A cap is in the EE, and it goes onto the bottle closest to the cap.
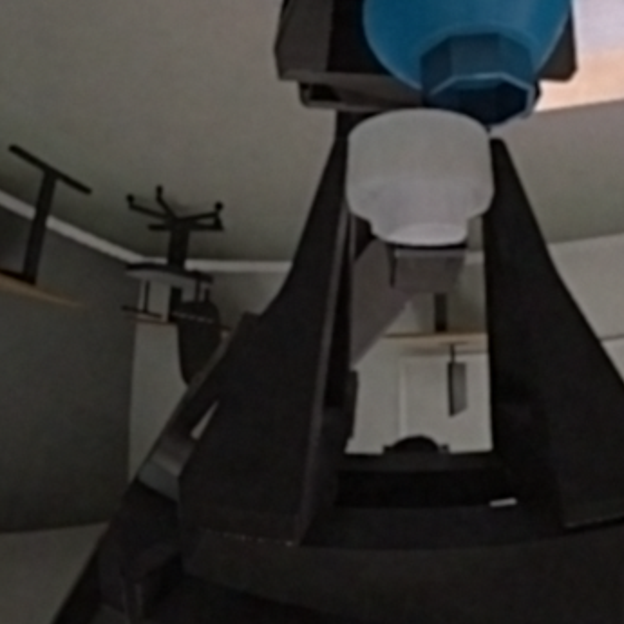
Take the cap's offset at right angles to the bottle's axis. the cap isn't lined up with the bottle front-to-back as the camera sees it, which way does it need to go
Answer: forward, toward the camera
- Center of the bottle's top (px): (478, 104)
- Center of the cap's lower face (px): (418, 144)
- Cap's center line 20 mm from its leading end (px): (420, 229)
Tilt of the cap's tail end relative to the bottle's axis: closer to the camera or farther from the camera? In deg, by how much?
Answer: Closer, 1°
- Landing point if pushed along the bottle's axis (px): (418, 120)
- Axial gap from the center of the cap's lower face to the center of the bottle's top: 6.3 mm
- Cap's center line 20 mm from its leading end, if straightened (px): (420, 230)
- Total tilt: 1°
